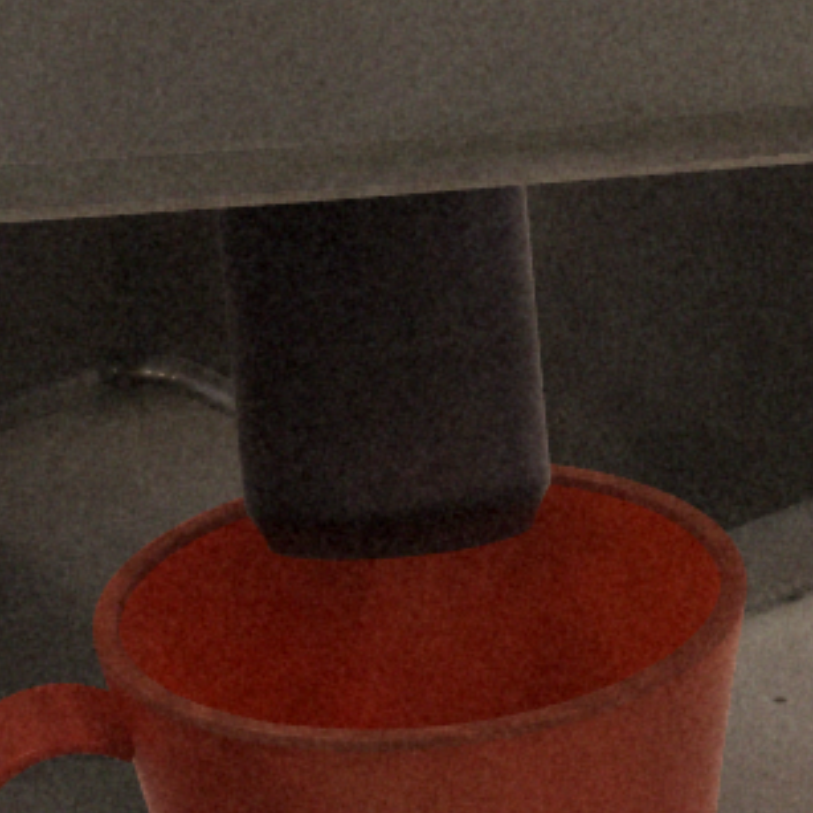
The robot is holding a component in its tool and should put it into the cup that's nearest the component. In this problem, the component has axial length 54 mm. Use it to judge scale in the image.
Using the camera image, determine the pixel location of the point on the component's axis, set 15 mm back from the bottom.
(386, 369)
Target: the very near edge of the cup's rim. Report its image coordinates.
(430, 724)
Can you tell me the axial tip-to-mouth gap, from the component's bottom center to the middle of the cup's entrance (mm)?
3.7
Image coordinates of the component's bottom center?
(401, 536)
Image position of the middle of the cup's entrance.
(418, 591)
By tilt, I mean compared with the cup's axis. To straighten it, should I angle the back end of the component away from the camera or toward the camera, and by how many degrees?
Toward the camera, 15 degrees
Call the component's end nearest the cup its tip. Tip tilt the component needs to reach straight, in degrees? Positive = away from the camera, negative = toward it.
+15°
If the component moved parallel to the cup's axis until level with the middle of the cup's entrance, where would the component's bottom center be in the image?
(404, 573)
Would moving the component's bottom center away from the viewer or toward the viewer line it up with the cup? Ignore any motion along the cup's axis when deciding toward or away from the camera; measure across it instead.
toward
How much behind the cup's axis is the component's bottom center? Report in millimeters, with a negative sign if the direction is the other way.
4.2
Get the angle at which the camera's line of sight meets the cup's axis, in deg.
65
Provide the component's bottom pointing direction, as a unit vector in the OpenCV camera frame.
[0.09, 0.98, 0.17]
